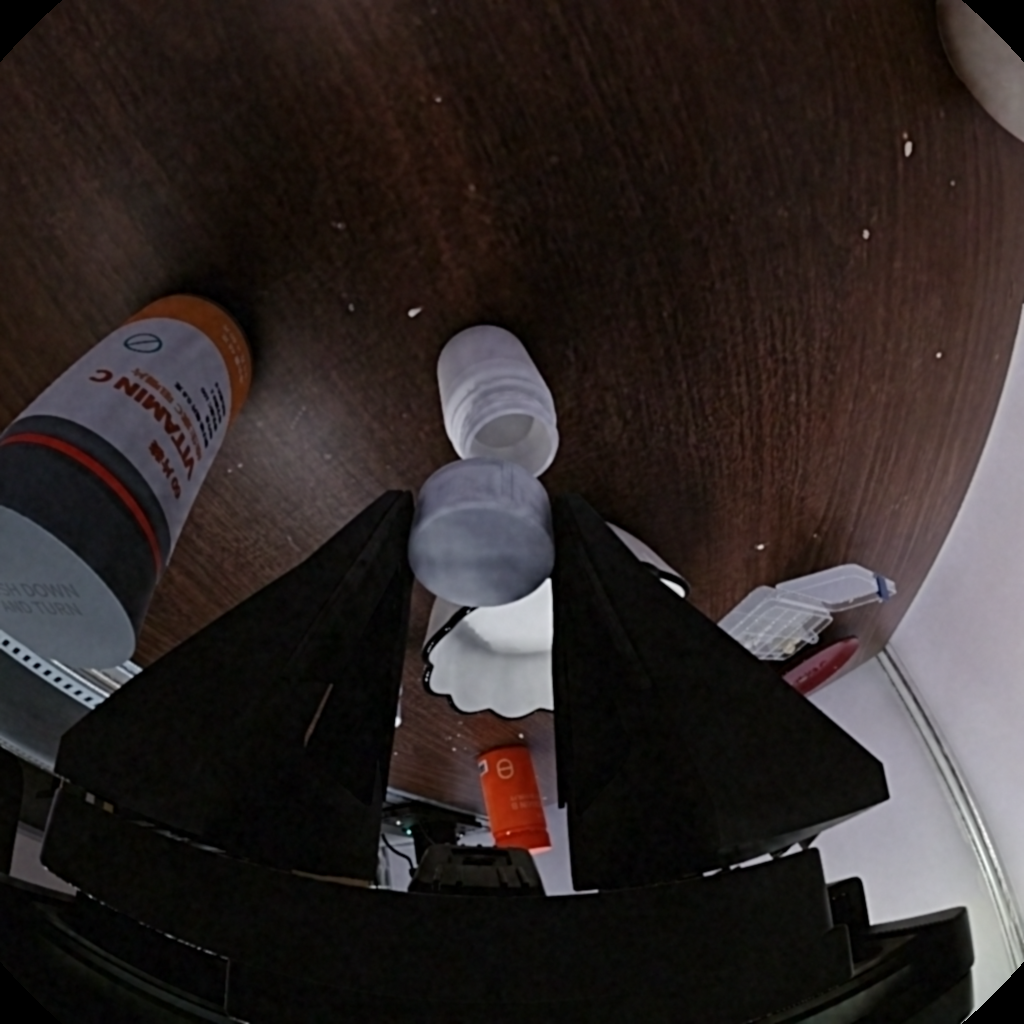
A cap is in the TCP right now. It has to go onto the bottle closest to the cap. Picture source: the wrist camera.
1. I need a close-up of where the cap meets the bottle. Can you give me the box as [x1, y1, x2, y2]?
[270, 310, 620, 660]
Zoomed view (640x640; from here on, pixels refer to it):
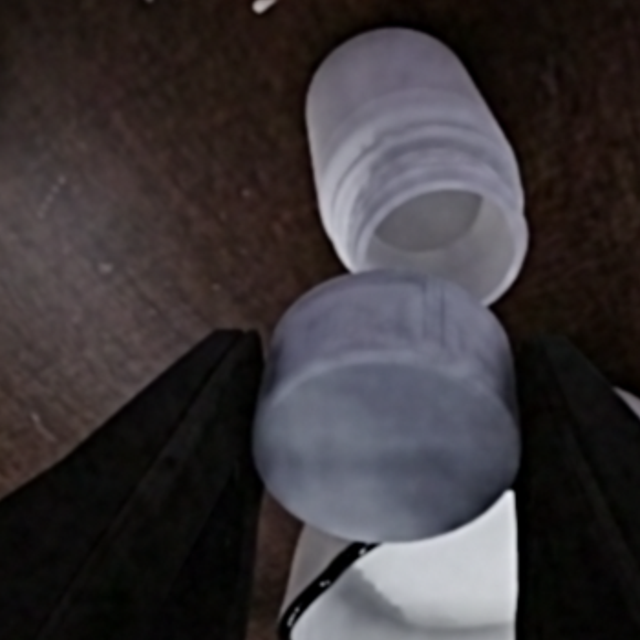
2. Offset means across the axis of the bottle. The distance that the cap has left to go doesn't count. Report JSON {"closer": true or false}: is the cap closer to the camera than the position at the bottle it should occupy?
{"closer": true}
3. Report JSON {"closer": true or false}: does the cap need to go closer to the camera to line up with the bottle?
{"closer": false}
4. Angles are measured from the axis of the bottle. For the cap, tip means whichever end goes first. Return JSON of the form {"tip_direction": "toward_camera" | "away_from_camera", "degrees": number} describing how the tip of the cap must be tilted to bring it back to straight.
{"tip_direction": "toward_camera", "degrees": 6}
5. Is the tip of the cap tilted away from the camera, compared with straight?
Yes
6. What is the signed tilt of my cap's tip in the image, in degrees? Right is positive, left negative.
9°
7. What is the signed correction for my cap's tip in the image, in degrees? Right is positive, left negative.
-9°
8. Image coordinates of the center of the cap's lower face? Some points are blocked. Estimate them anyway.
(390, 372)
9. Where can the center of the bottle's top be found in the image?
(442, 256)
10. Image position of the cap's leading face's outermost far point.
(416, 459)
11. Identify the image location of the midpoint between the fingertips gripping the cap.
(389, 379)
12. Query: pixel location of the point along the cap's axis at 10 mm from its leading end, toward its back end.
(387, 428)
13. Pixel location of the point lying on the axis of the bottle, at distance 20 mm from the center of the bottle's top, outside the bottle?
(473, 344)
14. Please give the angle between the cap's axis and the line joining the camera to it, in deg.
39 degrees
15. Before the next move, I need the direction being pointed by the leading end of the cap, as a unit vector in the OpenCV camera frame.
[-0.01, -0.62, 0.78]
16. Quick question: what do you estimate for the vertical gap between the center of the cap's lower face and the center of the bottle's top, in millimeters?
24.4 mm
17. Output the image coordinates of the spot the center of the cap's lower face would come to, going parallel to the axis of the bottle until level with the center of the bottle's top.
(364, 258)
